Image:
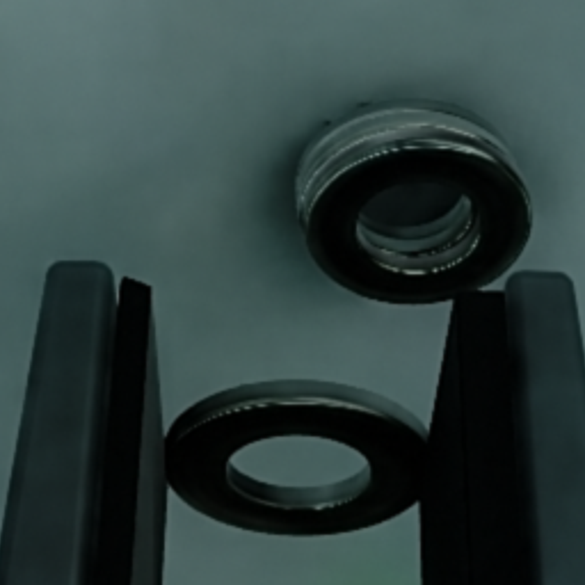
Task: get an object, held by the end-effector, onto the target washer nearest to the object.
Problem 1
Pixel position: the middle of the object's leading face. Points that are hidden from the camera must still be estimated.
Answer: (298, 450)
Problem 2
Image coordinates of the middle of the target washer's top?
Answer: (417, 229)
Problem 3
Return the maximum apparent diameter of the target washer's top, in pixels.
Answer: 230
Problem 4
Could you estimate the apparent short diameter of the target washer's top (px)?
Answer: 165
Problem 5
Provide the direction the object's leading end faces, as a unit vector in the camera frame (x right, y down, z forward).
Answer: [0.04, -0.79, 0.61]
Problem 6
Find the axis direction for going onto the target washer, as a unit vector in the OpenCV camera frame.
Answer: [0.03, -0.69, 0.73]
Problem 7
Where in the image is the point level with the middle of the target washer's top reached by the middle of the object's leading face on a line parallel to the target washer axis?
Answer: (296, 195)
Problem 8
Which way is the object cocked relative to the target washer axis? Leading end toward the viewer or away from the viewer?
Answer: Toward
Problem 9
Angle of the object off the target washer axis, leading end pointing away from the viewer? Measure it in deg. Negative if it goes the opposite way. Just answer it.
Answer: -9
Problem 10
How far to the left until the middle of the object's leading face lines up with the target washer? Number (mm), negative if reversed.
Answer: -10.1
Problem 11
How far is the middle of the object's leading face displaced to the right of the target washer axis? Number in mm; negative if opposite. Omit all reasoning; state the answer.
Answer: -10.1
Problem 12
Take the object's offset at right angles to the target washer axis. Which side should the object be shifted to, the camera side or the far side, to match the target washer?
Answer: The far side, 4.5 mm.
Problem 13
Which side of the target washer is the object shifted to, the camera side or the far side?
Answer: The camera side, 4.5 mm.
